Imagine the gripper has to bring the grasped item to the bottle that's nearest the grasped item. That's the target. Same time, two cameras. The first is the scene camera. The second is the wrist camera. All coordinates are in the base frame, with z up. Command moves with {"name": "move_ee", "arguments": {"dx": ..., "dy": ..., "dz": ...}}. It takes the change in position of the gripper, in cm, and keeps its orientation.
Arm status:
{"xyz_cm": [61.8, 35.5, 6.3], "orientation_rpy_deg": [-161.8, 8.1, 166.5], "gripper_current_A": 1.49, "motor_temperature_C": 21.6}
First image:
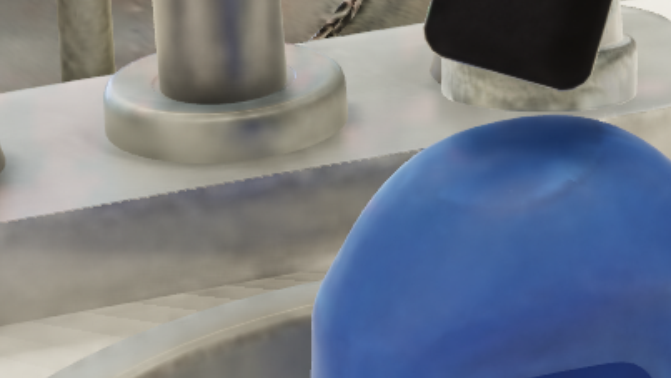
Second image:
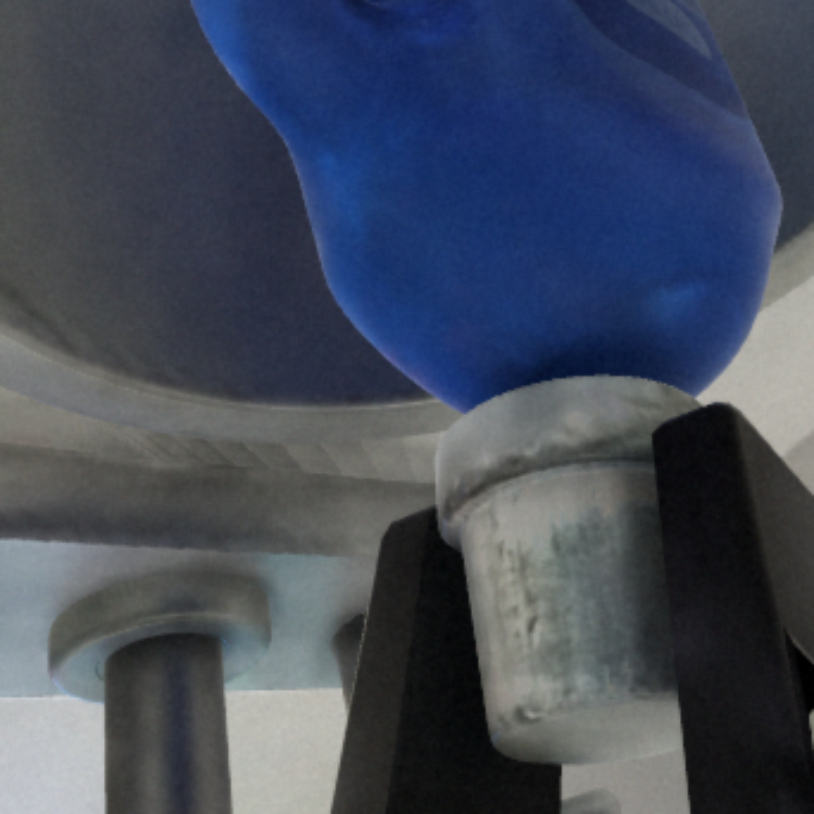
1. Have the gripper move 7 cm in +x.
{"name": "move_ee", "arguments": {"dx": 7.0, "dy": 0.0, "dz": 0.0}}
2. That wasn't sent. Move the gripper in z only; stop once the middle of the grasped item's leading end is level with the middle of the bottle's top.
{"name": "move_ee", "arguments": {"dx": 0.0, "dy": 0.0, "dz": -0.3}}
